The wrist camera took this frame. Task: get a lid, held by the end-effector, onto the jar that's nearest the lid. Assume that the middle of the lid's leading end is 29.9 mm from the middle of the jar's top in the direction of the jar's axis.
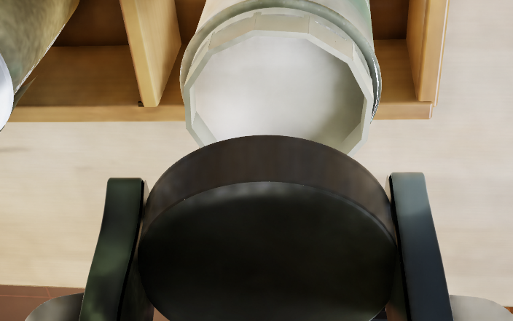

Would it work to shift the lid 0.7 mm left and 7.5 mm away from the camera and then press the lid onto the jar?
No. That move goes the wrong way. Tilt the lid's tail end 4° left, pivoting on its leading end. Shift the lid 0.7 mm left and 7.5 mm toward the camera. Then push it straight on.

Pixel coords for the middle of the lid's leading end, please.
[267, 230]

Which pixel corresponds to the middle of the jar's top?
[276, 114]

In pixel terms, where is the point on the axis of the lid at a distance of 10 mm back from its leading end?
[267, 269]

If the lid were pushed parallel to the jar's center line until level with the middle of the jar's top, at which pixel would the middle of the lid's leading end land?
[276, 140]
